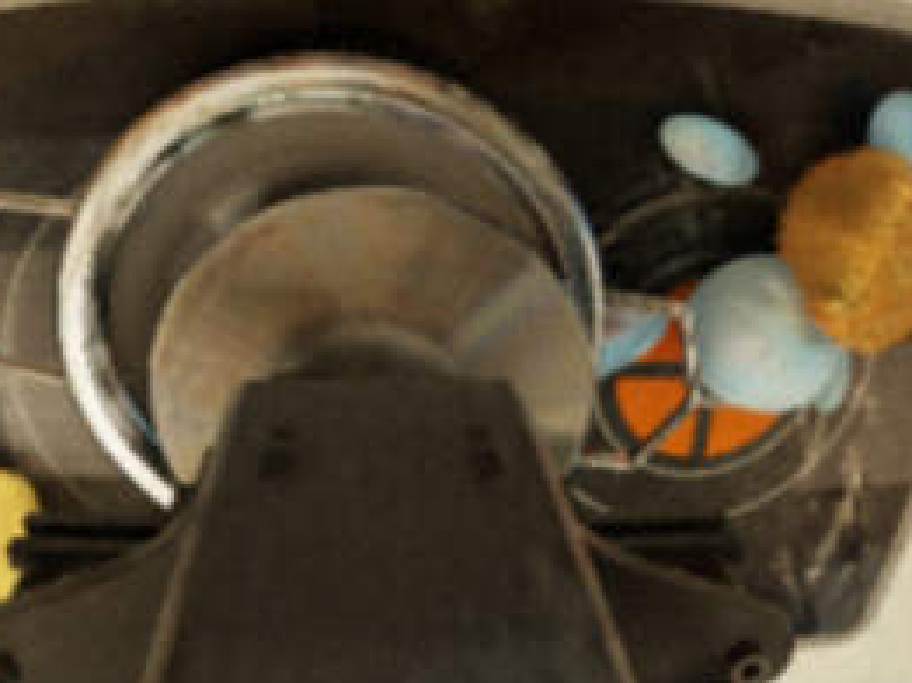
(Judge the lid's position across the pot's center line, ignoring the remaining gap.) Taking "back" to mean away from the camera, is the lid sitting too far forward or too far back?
too far back

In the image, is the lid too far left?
No

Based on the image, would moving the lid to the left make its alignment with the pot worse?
No
